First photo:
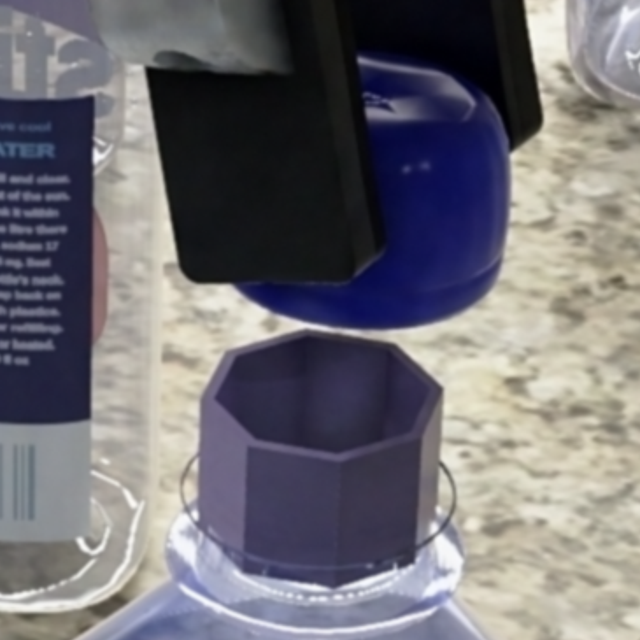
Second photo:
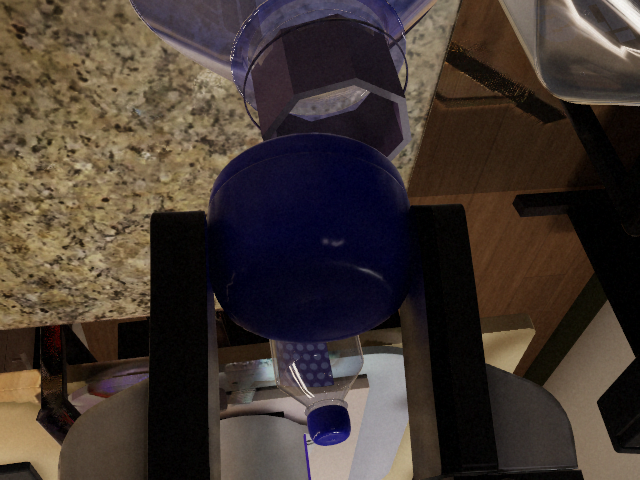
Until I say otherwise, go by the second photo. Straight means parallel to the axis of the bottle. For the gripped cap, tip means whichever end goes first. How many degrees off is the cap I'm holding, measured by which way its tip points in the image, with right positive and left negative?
6°
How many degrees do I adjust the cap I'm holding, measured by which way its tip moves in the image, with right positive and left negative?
-6°
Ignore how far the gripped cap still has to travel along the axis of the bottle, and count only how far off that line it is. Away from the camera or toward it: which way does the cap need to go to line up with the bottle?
away
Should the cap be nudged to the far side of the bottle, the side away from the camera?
Yes
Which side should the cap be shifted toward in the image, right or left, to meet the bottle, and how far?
Right, 7.2 mm
